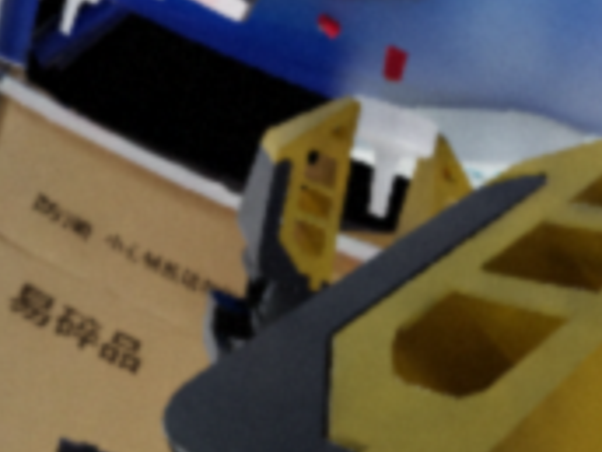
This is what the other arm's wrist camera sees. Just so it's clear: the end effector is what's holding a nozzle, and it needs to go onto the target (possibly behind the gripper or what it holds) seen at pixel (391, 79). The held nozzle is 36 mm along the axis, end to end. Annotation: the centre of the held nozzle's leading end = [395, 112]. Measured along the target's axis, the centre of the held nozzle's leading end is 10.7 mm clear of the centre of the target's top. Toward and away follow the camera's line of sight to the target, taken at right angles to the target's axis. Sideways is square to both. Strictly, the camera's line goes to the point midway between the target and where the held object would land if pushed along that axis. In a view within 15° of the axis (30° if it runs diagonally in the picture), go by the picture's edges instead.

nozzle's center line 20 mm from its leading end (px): [384, 169]
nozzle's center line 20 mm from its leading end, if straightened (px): [385, 169]
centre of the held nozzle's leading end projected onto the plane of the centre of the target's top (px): [401, 81]

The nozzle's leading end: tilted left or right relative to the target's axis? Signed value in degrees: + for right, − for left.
1

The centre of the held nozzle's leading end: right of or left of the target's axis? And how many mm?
3.7 mm right

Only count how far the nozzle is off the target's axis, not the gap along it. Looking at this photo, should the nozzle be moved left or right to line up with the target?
It should be moved left.
